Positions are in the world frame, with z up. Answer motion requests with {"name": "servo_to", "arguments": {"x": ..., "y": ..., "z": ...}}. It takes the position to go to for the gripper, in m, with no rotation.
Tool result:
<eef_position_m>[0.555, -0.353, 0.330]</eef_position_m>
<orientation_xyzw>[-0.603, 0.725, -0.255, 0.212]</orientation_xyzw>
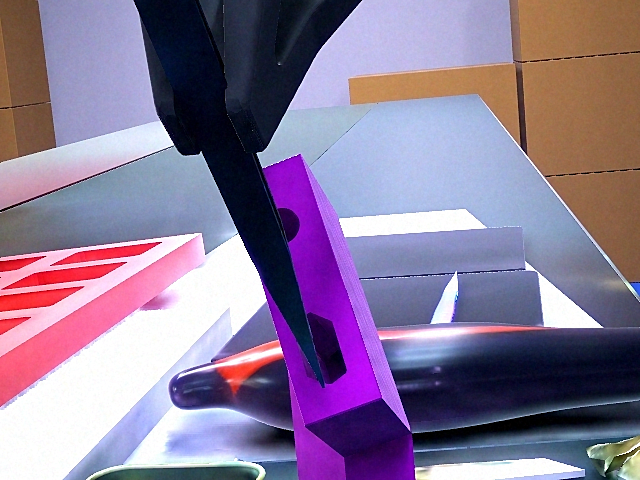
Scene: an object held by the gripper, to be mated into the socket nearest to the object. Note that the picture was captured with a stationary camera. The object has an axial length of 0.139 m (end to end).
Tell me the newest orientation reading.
[-0.603, 0.725, -0.255, 0.212]
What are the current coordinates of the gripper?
[0.555, -0.353, 0.330]
